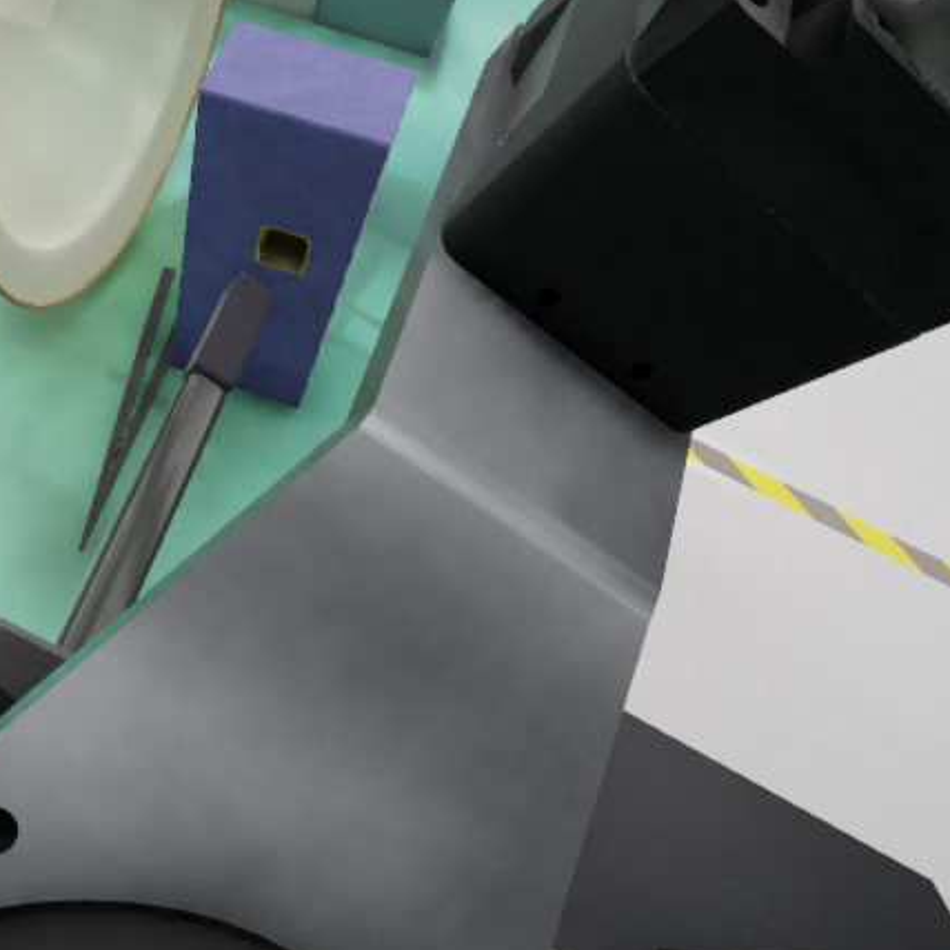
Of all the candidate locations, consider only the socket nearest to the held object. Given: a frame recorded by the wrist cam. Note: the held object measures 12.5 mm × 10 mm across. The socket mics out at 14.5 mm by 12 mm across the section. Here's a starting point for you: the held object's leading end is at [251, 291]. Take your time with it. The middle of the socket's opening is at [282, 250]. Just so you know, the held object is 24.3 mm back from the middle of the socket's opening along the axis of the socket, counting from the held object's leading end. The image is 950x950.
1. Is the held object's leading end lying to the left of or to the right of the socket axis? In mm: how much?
3.5 mm left
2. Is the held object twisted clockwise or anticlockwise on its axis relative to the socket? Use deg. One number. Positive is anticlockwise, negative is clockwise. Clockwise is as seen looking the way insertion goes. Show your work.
Across its leading end, its midline runs from [235, 278] to [267, 303]
Matched to the socket, that would run from [232, 284] to [270, 297]
So it's rolled about 23° clockwise
=> -23
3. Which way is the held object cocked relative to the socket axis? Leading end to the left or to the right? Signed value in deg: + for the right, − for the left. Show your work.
Leading end at [251, 291]
50 mm back along its center line: [191, 420]
If it were straight, that would be at [193, 422]
The difference has a component of 3.2 px to the left
At about 3.83 px/mm, that's 3.2 / 3.83 = 0.8 mm
Its rear end leans asin(0.8 / 50) = 1° that way, so its leading end points to the right
=> +1
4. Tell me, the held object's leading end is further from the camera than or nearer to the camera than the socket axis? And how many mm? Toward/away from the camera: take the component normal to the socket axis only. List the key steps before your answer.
Leading end at [251, 291], socket at [282, 250]
Gap along the axis ≈ 24.3 mm
Pushed straight in, it lands at [276, 235]
Its miss has a component of 11.2 px nearer to the camera
Scale that way ≈ 2.91 px/mm
Offset = 11.2 / 2.91 = 3.8 mm
=> 3.8 mm nearer
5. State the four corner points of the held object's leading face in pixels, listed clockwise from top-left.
[244, 267], [277, 292], [258, 313], [226, 289]
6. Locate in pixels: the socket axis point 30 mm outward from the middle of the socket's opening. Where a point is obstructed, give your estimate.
[252, 319]
